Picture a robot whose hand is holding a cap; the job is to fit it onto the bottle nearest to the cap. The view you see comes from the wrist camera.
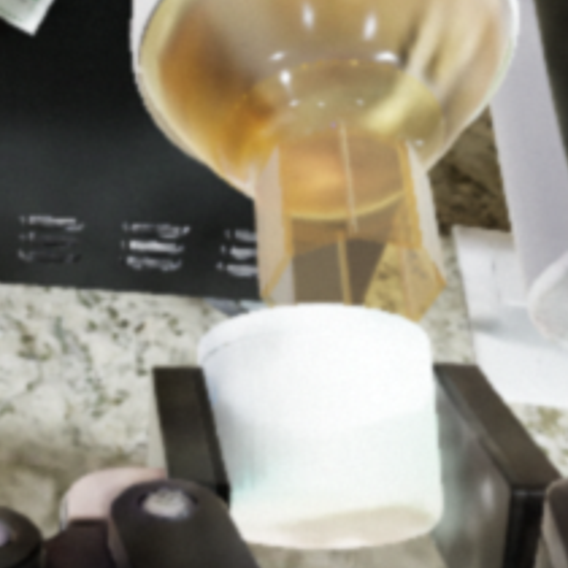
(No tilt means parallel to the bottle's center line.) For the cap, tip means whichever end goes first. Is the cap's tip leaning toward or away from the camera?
It's leaning toward the camera.
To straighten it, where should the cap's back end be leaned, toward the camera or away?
It should be leaned toward the camera.
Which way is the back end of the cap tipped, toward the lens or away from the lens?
Away from the lens
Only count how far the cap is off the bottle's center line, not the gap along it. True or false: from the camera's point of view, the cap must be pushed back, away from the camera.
True
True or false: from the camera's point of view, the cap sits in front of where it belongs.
True
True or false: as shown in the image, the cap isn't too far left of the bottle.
False
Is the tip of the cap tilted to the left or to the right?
The tip is tilted to the right.
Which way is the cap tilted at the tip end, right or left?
Right
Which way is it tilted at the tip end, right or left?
right
